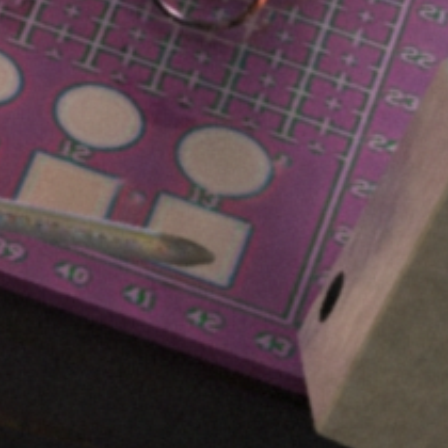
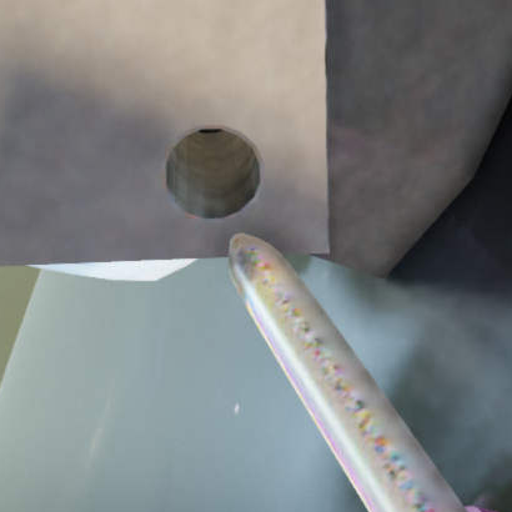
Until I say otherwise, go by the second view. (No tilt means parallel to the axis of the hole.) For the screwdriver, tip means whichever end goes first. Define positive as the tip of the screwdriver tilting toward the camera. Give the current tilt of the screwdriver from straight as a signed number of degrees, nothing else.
10.8
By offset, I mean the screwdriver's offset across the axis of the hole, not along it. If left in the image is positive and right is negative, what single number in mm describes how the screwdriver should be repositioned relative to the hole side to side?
+1.5 mm
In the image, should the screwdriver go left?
Yes
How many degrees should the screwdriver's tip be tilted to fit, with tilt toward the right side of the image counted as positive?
15.0°
